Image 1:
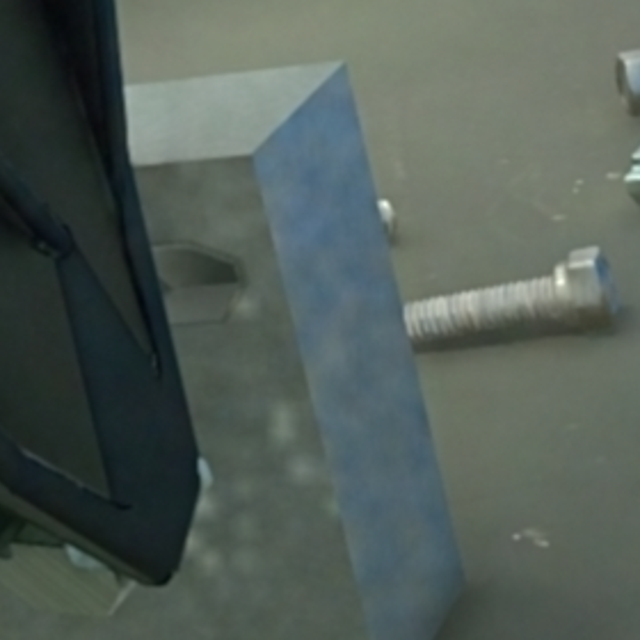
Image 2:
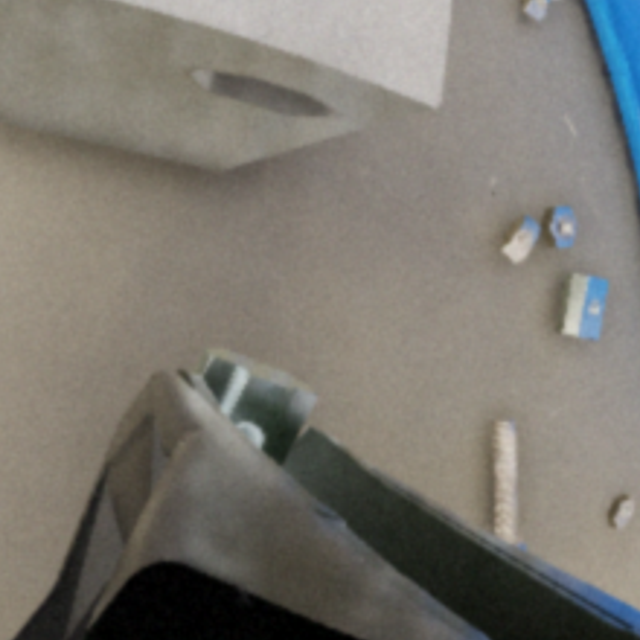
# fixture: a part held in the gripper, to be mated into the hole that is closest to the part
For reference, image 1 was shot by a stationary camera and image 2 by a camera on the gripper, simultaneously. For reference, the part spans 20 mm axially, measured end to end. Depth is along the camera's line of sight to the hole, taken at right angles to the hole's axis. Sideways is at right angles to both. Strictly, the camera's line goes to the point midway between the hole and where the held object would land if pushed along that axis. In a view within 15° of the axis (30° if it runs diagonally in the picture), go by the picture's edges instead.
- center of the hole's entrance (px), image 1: [168, 284]
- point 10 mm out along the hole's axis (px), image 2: [249, 169]
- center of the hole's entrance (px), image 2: [263, 95]

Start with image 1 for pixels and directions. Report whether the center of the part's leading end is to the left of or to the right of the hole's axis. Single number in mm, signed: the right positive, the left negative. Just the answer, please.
12.7
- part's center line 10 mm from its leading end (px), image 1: [98, 524]
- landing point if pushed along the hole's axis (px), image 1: [259, 336]
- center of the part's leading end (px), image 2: [262, 369]
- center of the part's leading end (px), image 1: [145, 469]
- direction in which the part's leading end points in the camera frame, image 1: [0.51, -0.53, 0.68]

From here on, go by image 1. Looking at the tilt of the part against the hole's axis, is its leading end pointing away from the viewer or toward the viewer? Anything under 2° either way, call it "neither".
toward

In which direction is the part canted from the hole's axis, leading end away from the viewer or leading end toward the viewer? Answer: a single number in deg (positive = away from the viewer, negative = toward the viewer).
-16
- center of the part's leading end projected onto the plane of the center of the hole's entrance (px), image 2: [307, 127]
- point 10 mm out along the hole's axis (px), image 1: [137, 317]
